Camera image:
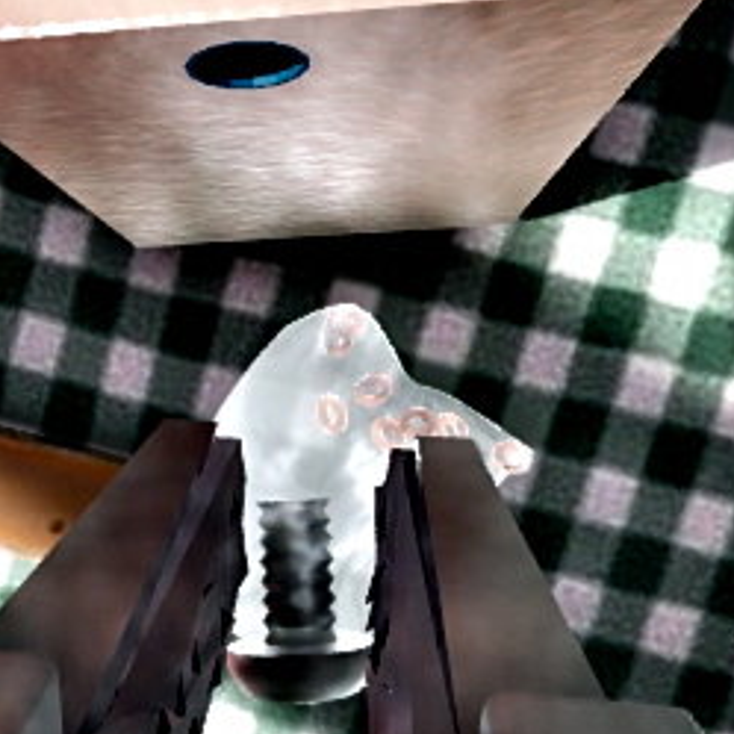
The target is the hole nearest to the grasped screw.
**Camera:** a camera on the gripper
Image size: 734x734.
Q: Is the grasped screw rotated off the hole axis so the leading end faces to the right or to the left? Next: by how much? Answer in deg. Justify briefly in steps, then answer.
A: Leading end at (293, 500)
10 mm back along its center line: (300, 624)
If it were straight, that would be at (298, 622)
The difference has a component of 1.3 px to the right
At about 12.33 px/mm, that's 1.3 / 12.33 = 0.1 mm
Its rear end leans asin(0.1 / 10) = 1° that way, so its leading end points to the left
=> left, 1°
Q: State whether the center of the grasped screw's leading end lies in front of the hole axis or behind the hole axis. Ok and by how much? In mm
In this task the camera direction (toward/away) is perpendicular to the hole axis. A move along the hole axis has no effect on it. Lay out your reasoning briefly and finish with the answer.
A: Leading end at (293, 500), hole at (247, 66)
Gap along the axis ≈ 32.5 mm
Pushed straight in, it lands at (275, 83)
Its miss has a component of 18.4 px away from the viewer
Scale that way ≈ 5.04 px/mm
Offset = 18.4 / 5.04 = 3.7 mm
=> behind, 3.7 mm
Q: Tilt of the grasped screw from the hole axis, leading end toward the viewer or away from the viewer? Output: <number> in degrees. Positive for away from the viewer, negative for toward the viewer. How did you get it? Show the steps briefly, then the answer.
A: If it were straight, the grasped screw would be seen about 95° from end-on
It's seen about 90° from end-on
Its rear end leans 95 - 90 = 5° toward the viewer, so its leading end points away from the viewer
=> +5
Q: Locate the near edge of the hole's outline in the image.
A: (245, 43)
